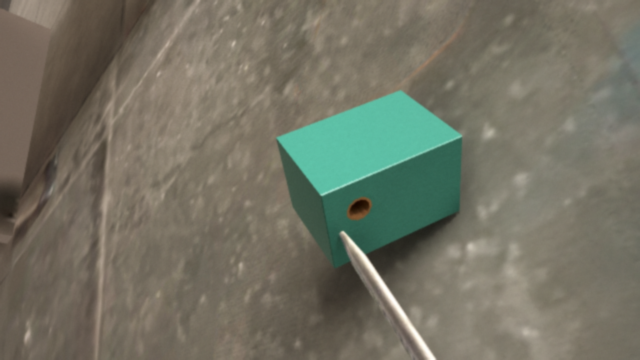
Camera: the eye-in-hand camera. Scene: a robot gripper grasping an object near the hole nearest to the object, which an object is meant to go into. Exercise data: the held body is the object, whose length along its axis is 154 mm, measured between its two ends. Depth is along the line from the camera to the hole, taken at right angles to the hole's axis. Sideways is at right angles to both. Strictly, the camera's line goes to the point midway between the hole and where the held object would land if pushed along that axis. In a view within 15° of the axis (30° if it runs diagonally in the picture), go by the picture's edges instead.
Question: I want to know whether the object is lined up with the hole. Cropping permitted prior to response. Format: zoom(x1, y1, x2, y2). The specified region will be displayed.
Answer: zoom(290, 170, 420, 300)
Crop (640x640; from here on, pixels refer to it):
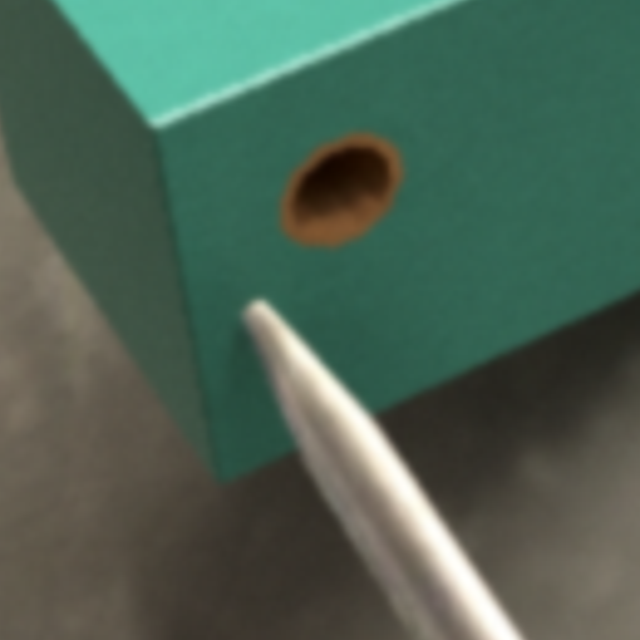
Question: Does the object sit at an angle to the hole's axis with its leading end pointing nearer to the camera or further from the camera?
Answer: Further
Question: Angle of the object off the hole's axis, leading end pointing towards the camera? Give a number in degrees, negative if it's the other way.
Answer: -3
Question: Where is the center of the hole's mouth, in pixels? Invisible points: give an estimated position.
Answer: (341,192)
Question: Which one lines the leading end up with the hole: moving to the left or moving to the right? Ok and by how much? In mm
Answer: 10 mm right
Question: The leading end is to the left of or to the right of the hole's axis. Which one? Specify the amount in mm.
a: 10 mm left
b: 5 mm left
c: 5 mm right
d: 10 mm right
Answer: a
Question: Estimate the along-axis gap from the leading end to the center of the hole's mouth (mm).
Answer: 1
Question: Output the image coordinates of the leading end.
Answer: (255,313)
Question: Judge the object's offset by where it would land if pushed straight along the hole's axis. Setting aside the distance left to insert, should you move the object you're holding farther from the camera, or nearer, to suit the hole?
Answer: Nearer
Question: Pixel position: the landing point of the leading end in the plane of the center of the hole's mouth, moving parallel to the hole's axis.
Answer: (251,307)
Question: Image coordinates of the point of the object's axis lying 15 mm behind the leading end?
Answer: (349,456)
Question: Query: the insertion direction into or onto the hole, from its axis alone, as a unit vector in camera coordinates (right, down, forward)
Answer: [-0.42, -0.53, 0.74]
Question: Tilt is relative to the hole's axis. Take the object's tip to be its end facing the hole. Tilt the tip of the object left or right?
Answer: Left
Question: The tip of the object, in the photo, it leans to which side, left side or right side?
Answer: right
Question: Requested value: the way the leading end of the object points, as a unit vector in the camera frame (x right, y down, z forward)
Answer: [-0.36, -0.52, 0.78]
